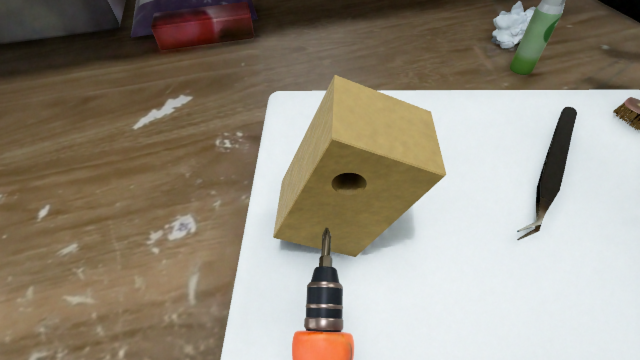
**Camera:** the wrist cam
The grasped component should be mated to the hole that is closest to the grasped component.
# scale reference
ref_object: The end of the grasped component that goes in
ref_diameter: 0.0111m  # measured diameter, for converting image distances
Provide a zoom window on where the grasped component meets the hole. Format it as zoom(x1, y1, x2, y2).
zoom(250, 130, 480, 360)
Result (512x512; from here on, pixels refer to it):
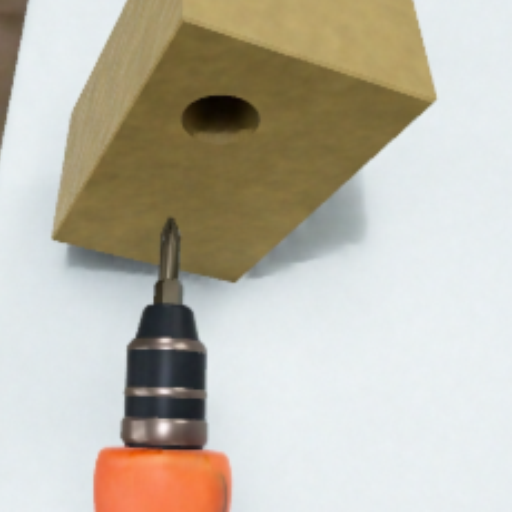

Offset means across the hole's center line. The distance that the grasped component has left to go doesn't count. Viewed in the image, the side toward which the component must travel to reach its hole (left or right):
Right

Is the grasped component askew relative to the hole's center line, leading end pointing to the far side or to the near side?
Near side

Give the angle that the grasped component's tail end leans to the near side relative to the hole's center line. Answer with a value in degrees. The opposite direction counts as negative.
-17

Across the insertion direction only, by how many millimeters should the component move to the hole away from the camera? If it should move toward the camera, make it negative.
-6.7 mm

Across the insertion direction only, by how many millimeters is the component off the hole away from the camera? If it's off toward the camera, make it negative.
+6.7 mm
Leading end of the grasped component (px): (171, 217)
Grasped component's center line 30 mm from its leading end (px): (164, 440)
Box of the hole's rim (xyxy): [181, 95, 259, 143]
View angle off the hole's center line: 51°
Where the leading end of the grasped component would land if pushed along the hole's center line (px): (174, 145)
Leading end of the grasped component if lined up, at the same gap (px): (220, 194)
